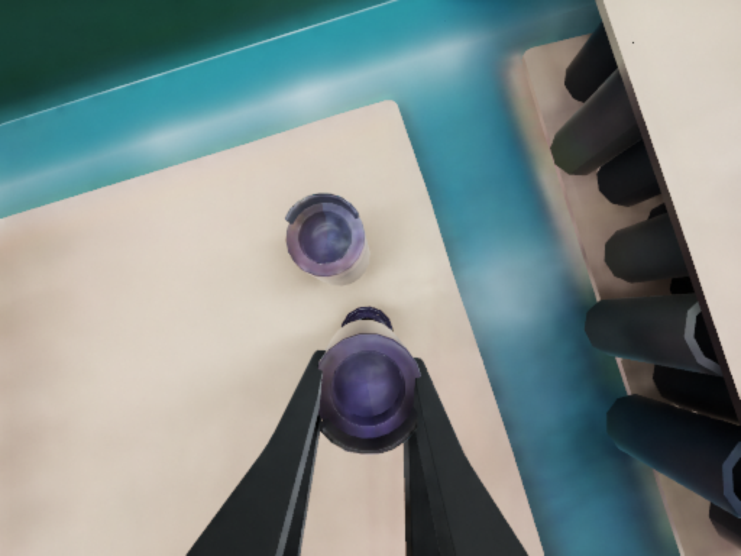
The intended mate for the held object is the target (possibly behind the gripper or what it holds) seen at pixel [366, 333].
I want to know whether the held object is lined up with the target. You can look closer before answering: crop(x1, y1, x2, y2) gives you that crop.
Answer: crop(300, 280, 460, 440)
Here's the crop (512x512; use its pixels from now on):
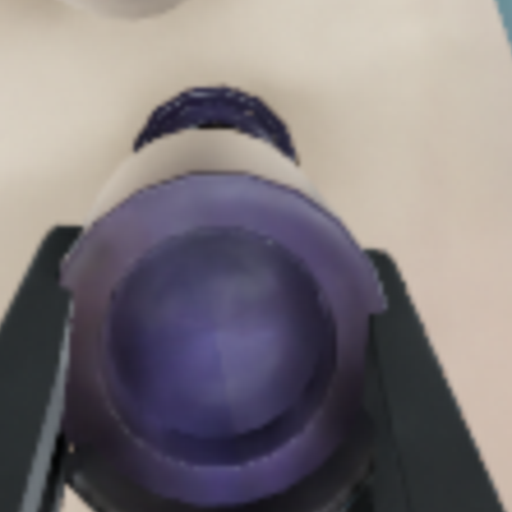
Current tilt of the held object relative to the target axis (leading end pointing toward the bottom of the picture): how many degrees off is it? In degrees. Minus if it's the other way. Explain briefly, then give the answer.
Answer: Leading end at (207, 249)
30 mm back along its center line: (214, 309)
If it were straight, that would be at (189, 288)
The difference has a component of 21.7 px toward the bottom of the picture
At about 10.43 px/mm, that's 21.7 / 10.43 = 2.1 mm
Its rear end leans asin(2.1 / 30) = 4° that way, so its leading end points toward the top of the picture
Answer: -4
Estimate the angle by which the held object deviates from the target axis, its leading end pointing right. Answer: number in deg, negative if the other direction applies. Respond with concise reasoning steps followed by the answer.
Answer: Leading end at (207, 249)
30 mm back along its center line: (214, 309)
If it were straight, that would be at (189, 288)
The difference has a component of 24.3 px right
At about 10.17 px/mm, that's 24.3 / 10.17 = 2.4 mm
Its rear end leans asin(2.4 / 30) = 5° that way, so its leading end points left
Answer: -5
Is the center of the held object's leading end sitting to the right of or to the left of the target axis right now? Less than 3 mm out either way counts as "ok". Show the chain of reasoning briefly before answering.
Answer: Leading end at (207, 249), target at (212, 172)
Gap along the axis ≈ 19.7 mm
Pushed straight on, it lands at (215, 231)
Its miss has a component of 3.4 px right
Scale that way ≈ 6.94 px/mm
Offset = 3.4 / 6.94 = 0.5 mm
Answer: ok
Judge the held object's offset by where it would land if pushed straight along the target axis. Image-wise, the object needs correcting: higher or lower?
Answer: Higher
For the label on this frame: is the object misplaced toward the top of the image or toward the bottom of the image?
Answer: Bottom
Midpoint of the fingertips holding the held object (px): (216, 264)
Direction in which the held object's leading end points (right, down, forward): [-0.04, 0.03, 1.00]
